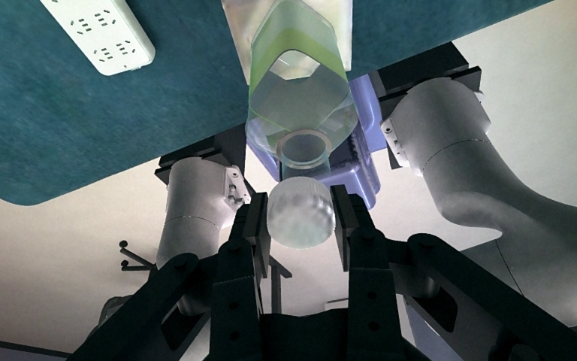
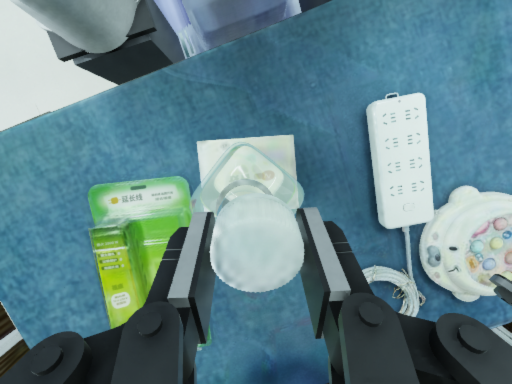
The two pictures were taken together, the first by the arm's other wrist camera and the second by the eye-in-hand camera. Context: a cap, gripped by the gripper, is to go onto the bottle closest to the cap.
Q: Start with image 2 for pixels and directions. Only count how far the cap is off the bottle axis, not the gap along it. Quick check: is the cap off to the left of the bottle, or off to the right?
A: It's off to the right.
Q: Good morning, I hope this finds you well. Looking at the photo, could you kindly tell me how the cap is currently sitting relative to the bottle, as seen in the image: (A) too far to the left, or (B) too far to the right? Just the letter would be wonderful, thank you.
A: B
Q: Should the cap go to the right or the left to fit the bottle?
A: It should go to the left.
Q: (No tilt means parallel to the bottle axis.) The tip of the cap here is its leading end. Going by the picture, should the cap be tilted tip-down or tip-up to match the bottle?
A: tip-down
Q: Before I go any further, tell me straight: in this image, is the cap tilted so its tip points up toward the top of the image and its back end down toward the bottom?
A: Yes
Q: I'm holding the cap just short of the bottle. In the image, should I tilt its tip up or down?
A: Down
